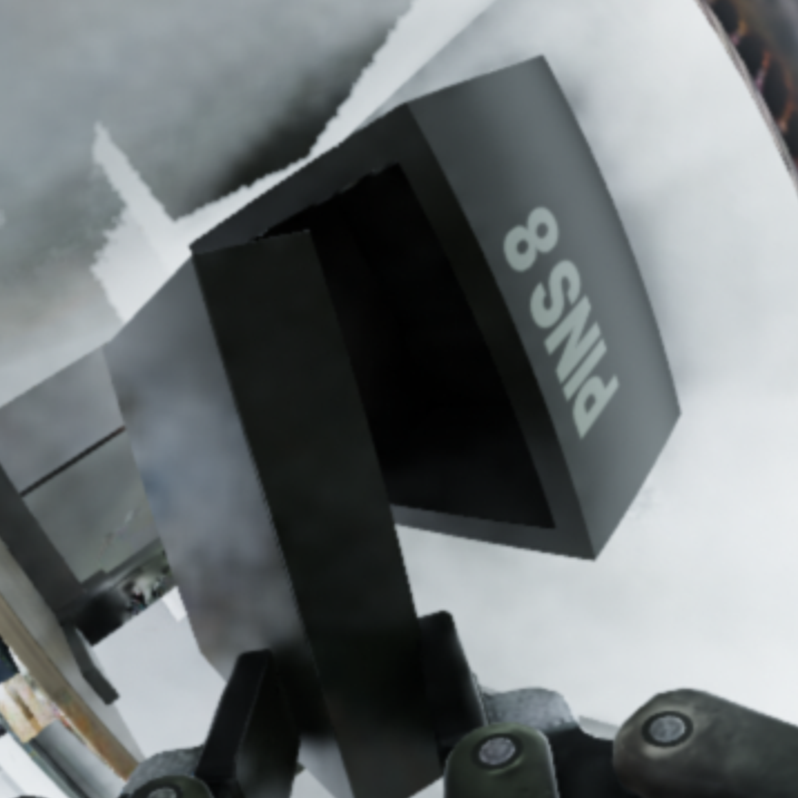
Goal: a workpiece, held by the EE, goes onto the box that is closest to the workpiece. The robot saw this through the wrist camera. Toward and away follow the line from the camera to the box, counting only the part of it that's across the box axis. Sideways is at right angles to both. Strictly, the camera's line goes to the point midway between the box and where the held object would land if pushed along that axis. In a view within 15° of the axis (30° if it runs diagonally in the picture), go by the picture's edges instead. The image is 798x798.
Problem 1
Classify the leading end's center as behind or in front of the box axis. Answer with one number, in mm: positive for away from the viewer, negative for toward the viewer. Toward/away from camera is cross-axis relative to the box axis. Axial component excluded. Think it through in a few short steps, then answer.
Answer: Leading end at x=272, y=507, box at x=364, y=377
Gap along the axis ≈ 36.0 mm
Pushed straight on, it lands at x=376, y=422
Its miss has a component of 18.9 px away from the viewer
Scale that way ≈ 2.17 px/mm
Offset = 18.9 / 2.17 = 8.7 mm
Answer: 8.7
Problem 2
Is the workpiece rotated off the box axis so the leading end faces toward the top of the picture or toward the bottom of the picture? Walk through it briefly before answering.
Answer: Leading end at x=272, y=507
10 mm back along its center line: x=232, y=523
If it were straight, that would be at x=238, y=534
The difference has a component of 12.2 px toward the top of the picture
At about 4.45 px/mm, that's 12.2 / 4.45 = 2.7 mm
Its rear end leans asin(2.7 / 10) = 16° that way, so its leading end points toward the bottom of the picture
Answer: Down
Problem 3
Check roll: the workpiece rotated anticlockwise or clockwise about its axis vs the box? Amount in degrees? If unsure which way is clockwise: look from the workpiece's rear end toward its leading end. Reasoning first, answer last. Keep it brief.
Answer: Across its leading end, its midline runs from x=209, y=298 to x=325, y=687
Matched to the box, that would run from x=213, y=295 to x=320, y=682
So it's rolled about 3° anticlockwise
Answer: Anticlockwise, 3°
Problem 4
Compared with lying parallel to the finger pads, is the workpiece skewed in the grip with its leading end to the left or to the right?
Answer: Right
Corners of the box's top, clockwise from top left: x=189, y=247, x=403, y=102, x=597, y=562, x=338, y=514
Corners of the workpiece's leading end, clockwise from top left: x=159, y=333, x=308, y=228, x=450, y=773, x=252, y=631
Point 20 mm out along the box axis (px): x=306, y=423
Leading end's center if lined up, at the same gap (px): x=253, y=463
